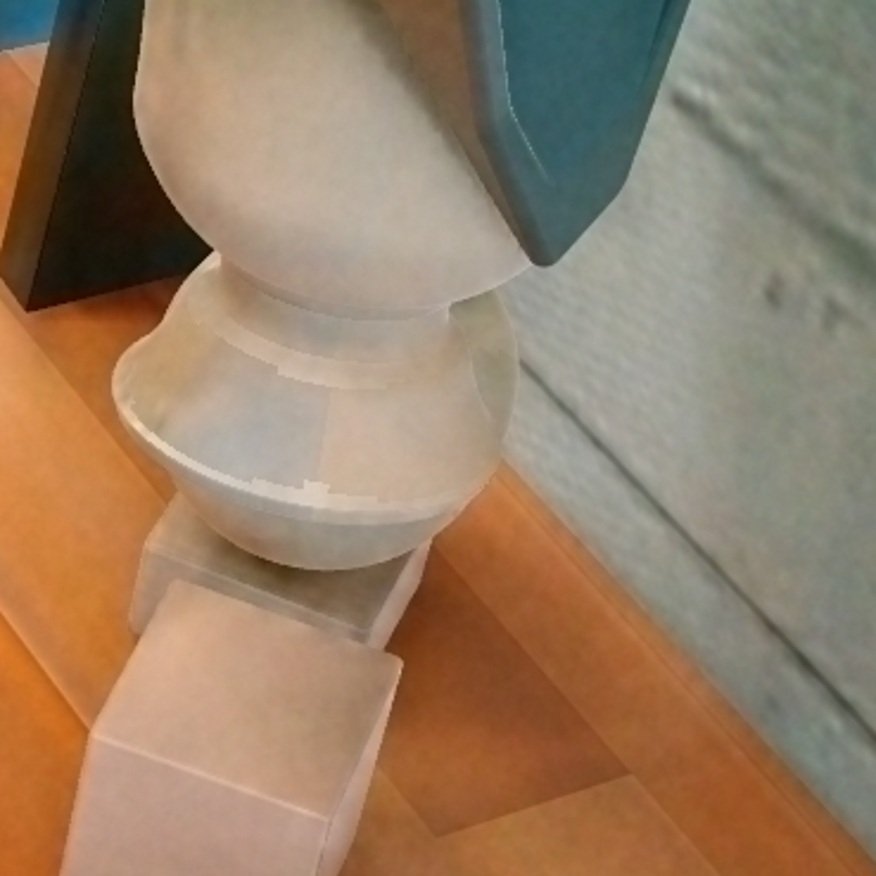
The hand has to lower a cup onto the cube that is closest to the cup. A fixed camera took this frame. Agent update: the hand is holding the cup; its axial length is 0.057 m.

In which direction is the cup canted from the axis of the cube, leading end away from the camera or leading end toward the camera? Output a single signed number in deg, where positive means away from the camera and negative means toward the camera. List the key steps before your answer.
If it were straight, the cup would be seen about 52° from end-on
It's seen about 63° from end-on
Its rear end leans 63 - 52 = 11° away from the camera, so its leading end points toward the camera
=> -11
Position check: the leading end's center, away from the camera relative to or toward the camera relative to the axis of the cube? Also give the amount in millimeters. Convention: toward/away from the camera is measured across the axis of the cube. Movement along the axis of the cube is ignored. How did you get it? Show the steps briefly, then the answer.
Leading end at (304, 429), cube at (249, 693)
Gap along the axis ≈ 39.1 mm
Pushed straight on, it lands at (238, 697)
Its miss has a component of 6.7 px toward the camera
Scale that way ≈ 6.08 px/mm
Offset = 6.7 / 6.08 = 1.1 mm
=> Toward, 1.1 mm
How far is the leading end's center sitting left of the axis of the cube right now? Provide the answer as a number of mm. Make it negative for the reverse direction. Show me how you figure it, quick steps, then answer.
Leading end at (304, 429), cube at (249, 693)
Gap along the axis ≈ 39.1 mm
Pushed straight on, it lands at (238, 697)
Its miss has a component of 9.4 px left
Scale that way ≈ 9.0 px/mm
Offset = 9.4 / 9.0 = 1.0 mm
=> +1.0
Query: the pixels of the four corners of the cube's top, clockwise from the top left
(175, 573), (406, 658), (327, 821), (85, 730)
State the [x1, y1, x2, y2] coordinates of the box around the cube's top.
[85, 573, 406, 821]
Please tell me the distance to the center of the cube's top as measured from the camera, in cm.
42.4 cm
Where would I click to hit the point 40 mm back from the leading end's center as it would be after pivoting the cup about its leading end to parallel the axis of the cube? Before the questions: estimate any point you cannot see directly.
(380, 118)
